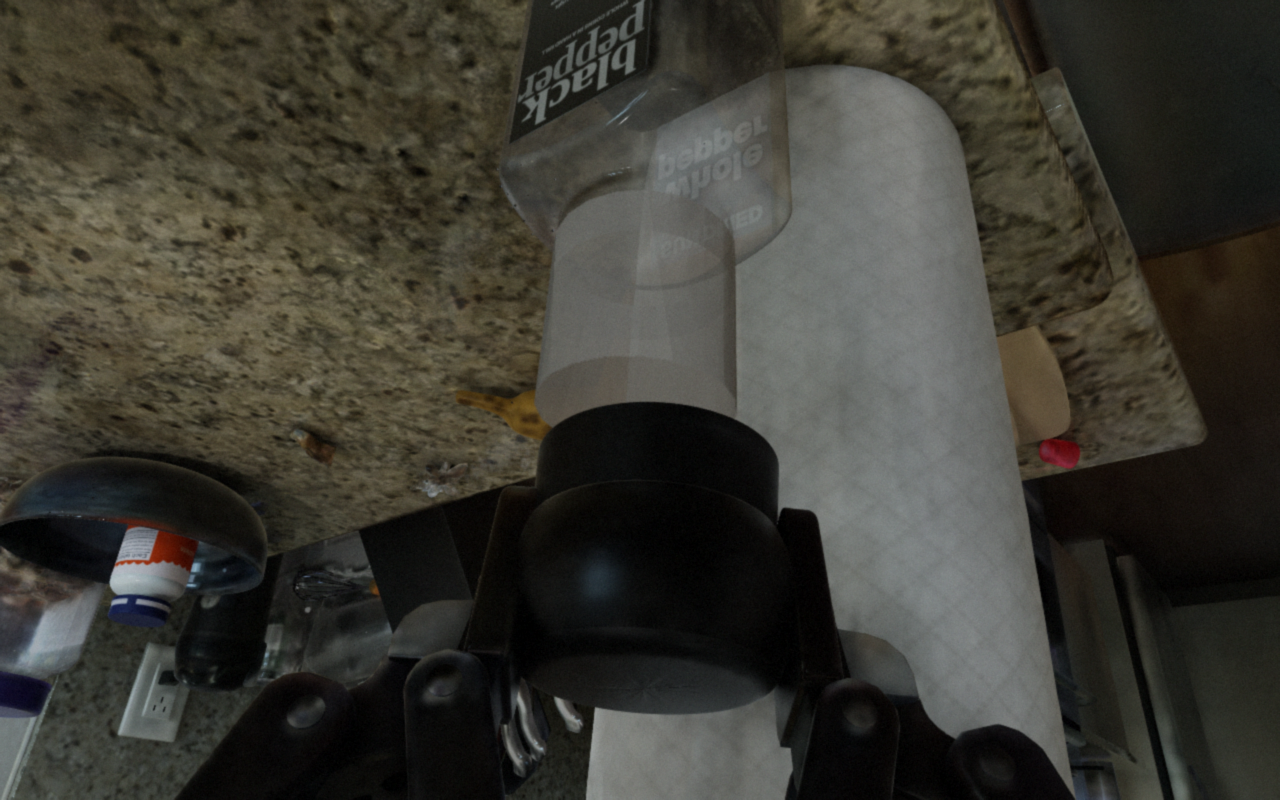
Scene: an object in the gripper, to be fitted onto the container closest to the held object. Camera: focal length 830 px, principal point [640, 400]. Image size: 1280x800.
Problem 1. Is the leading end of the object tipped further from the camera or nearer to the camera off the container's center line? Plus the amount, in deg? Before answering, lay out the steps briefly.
Leading end at [657, 466]
30 mm back along its center line: [648, 612]
If it were straight, that would be at [651, 616]
The difference has a component of 3.1 px nearer to the camera
At about 1.44 px/mm, that's 3.1 / 1.44 = 2.2 mm
Its rear end leans asin(2.2 / 30) = 4° that way, so its leading end points further from the camera
Final answer: further, 4°
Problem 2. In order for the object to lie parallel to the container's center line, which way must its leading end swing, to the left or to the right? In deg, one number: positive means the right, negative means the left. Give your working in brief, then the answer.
Leading end at [657, 466]
30 mm back along its center line: [648, 612]
If it were straight, that would be at [651, 616]
The difference has a component of 3.6 px to the left
At about 5.54 px/mm, that's 3.6 / 5.54 = 0.6 mm
Its rear end leans asin(0.6 / 30) = 1° that way, so its leading end points to the right
Final answer: -1
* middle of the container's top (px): [635, 409]
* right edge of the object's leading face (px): [777, 474]
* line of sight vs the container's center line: 62°
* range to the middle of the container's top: 17.2 cm
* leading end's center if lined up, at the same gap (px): [632, 464]
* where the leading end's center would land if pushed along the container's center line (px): [660, 410]
